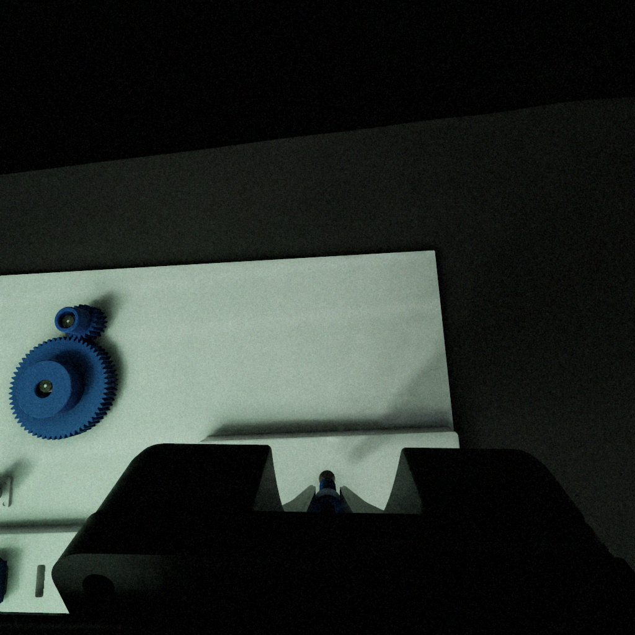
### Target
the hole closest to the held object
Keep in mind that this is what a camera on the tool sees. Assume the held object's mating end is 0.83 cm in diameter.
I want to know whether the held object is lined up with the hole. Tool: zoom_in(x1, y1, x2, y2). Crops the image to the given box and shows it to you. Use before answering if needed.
zoom_in(280, 450, 380, 550)
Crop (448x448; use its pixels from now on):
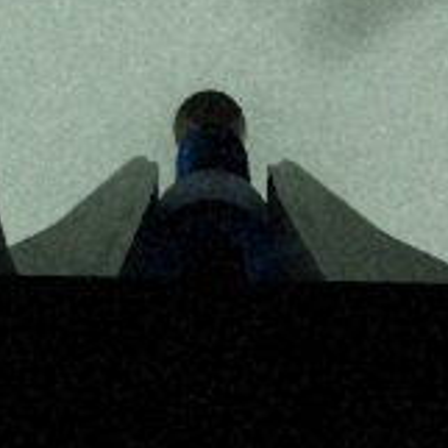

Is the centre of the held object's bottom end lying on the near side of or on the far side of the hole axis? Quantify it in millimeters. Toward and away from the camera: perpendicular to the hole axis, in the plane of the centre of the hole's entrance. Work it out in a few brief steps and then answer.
Leading end at (212, 161), hole at (210, 128)
Gap along the axis ≈ 17.6 mm
Pushed straight in, it lands at (213, 110)
Its miss has a component of 17.9 px to the near side
Scale that way ≈ 8.49 px/mm
Offset = 17.9 / 8.49 = 2.1 mm
Answer: near side, 2.1 mm
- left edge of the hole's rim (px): (174, 126)
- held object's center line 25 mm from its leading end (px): (210, 254)
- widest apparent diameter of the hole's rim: 77 px
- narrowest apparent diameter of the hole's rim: 72 px
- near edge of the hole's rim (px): (211, 90)
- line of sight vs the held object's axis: 19°
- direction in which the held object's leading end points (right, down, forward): [0.04, 0.15, 0.99]
